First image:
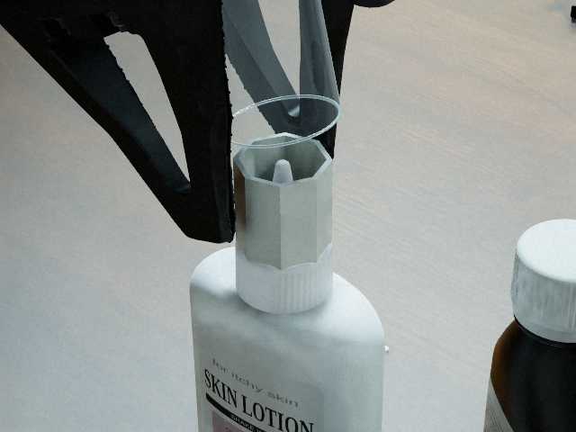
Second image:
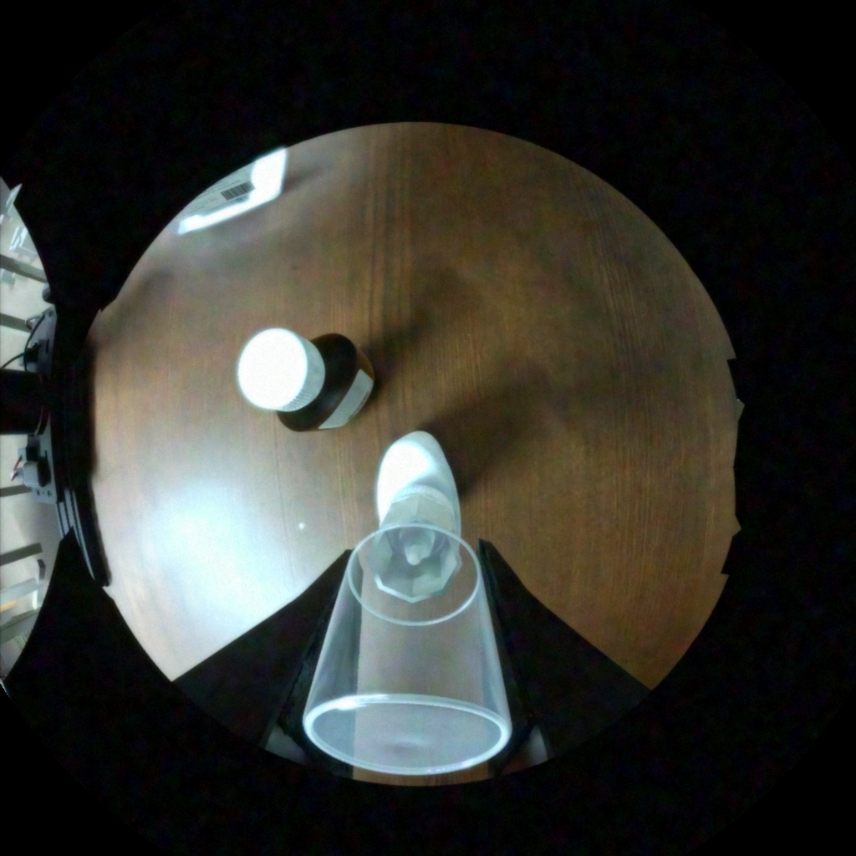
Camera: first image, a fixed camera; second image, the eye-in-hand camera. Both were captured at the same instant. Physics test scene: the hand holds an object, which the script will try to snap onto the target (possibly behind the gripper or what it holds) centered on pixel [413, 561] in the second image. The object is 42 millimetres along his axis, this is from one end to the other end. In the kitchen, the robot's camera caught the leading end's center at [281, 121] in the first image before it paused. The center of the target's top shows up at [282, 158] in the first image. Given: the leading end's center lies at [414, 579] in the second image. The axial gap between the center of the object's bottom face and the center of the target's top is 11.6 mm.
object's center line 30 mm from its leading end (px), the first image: [259, 10]
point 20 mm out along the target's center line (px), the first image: [281, 92]
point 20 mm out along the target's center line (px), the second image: [409, 597]
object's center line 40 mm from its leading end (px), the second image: [406, 737]
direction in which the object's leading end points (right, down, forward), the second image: [-0.01, -0.24, 0.97]
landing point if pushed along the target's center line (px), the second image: [416, 560]
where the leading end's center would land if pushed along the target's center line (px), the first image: [282, 160]

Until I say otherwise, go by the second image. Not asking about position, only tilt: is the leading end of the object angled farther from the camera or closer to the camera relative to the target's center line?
closer

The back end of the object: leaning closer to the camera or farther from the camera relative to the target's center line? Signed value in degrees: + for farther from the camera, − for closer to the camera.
13

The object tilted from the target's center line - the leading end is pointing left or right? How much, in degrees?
left, 2 deg
